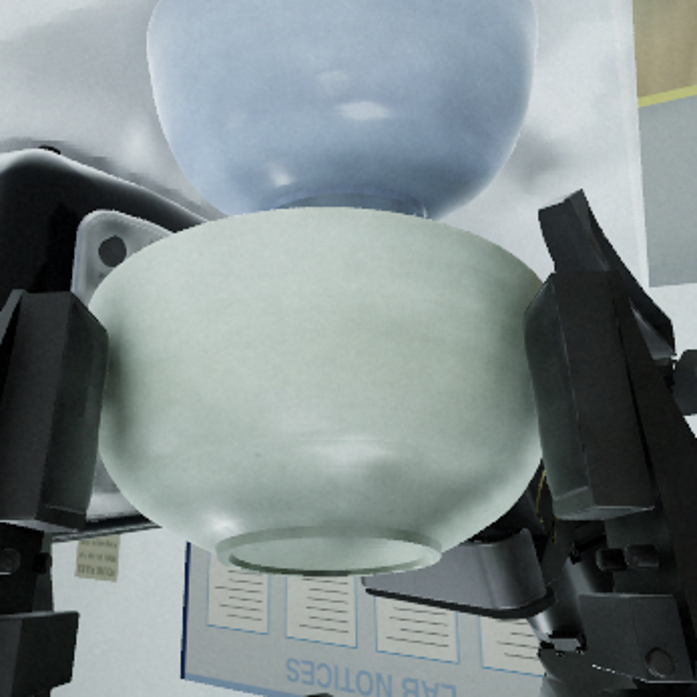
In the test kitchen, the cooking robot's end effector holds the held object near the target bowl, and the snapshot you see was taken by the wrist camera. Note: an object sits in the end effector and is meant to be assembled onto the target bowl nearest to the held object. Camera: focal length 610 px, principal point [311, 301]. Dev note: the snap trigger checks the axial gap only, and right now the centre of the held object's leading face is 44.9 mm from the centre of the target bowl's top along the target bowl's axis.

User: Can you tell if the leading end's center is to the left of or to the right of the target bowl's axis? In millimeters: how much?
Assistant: left, 7 mm

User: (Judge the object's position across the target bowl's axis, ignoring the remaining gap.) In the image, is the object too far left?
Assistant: Yes

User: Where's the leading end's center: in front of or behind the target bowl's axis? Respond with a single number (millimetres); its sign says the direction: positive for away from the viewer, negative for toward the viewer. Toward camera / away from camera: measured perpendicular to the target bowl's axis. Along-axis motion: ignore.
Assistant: -14

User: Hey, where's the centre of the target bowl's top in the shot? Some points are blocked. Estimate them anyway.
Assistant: [343, 225]

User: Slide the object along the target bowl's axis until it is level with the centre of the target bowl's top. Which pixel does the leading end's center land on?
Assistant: [320, 209]

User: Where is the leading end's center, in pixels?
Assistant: [321, 353]

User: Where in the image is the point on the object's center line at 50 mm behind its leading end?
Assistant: [324, 532]

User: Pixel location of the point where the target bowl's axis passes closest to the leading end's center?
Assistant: [345, 359]

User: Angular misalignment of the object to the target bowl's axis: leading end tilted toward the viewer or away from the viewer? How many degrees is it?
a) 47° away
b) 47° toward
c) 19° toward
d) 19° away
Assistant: d

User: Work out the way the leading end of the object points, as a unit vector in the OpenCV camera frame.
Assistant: [-0.01, -0.84, 0.54]
